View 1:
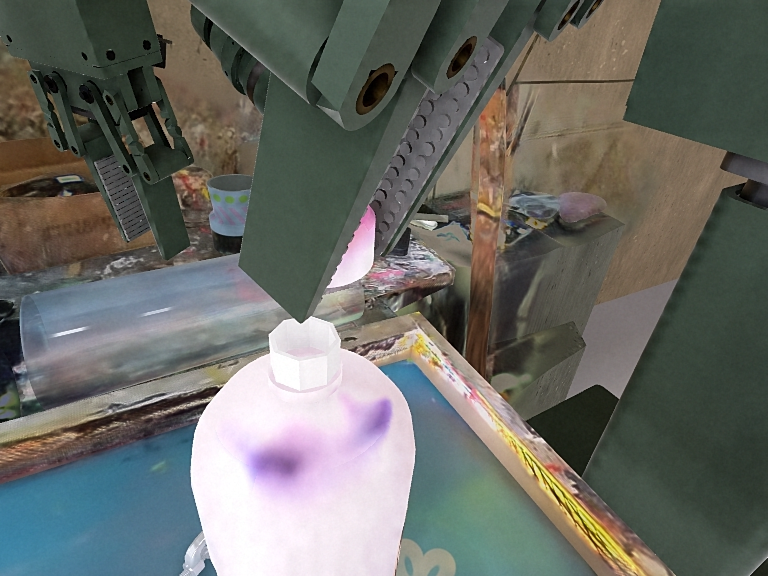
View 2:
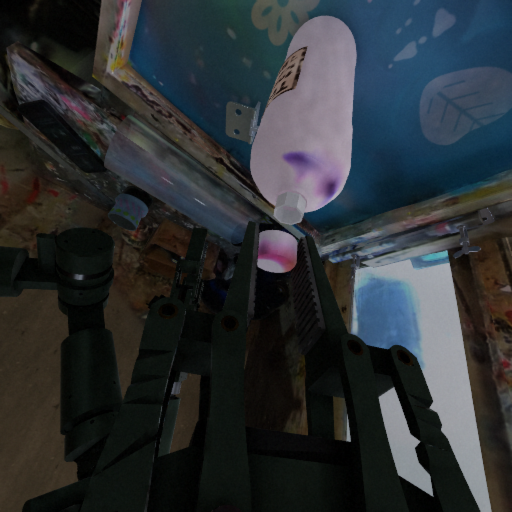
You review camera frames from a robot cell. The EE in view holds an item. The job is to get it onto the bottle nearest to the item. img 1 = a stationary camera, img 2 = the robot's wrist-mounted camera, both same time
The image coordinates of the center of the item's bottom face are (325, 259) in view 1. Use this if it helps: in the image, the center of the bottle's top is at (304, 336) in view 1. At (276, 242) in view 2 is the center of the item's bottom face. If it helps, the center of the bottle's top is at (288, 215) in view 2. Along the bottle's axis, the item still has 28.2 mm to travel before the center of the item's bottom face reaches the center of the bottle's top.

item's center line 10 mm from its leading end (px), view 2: (274, 255)

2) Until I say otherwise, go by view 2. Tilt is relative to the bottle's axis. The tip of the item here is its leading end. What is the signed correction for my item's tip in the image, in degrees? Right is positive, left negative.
6°

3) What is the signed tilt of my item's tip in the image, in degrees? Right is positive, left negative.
-6°

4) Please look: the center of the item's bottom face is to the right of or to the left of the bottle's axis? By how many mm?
3.6 mm left

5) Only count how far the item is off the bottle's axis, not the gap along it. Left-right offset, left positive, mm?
3.6 mm
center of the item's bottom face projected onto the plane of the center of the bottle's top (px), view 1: (325, 335)

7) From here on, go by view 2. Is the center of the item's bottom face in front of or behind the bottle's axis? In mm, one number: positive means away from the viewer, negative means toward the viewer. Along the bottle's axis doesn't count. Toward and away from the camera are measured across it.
-5.3

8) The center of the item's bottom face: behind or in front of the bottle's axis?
in front
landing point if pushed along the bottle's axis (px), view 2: (284, 209)
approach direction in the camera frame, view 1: [-0.07, 0.83, 0.55]
